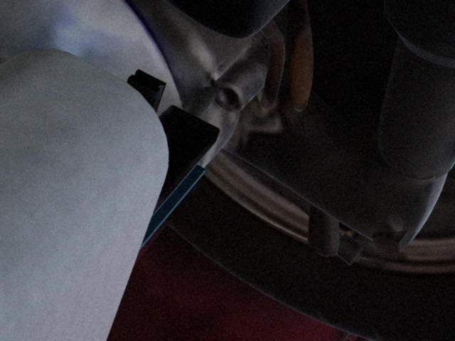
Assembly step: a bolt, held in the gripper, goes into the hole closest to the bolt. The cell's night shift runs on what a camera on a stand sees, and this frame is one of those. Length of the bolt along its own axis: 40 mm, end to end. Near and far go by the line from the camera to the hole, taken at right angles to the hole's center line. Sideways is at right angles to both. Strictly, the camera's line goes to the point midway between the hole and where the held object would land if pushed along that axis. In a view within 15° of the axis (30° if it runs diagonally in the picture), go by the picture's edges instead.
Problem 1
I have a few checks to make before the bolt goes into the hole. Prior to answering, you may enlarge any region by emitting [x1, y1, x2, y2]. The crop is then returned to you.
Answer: [150, 50, 250, 150]
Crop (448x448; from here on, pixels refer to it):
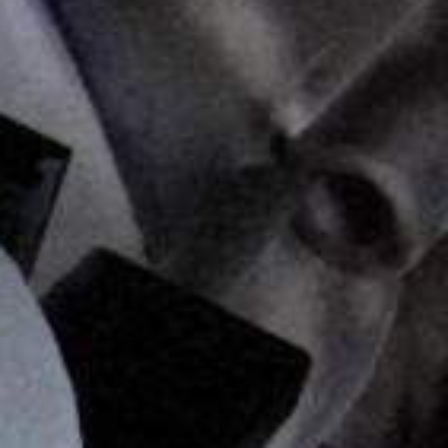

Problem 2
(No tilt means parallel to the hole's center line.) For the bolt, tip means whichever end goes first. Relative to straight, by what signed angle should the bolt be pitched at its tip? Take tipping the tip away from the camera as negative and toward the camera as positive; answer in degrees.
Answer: +16°

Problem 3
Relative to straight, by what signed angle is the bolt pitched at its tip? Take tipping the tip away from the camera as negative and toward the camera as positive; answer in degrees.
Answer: -16°

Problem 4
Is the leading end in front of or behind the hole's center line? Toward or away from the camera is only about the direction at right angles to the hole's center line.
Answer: behind

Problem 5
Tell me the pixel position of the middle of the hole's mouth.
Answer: (344, 211)

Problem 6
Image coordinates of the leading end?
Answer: (266, 191)

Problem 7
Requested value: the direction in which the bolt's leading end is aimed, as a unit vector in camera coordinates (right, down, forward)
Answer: [0.34, -0.50, 0.80]

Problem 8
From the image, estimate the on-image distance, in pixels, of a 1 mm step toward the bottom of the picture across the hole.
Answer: 11.8

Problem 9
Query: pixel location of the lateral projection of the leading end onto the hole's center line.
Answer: (324, 231)

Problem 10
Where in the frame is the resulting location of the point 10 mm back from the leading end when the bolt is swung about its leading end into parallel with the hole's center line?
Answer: (200, 256)
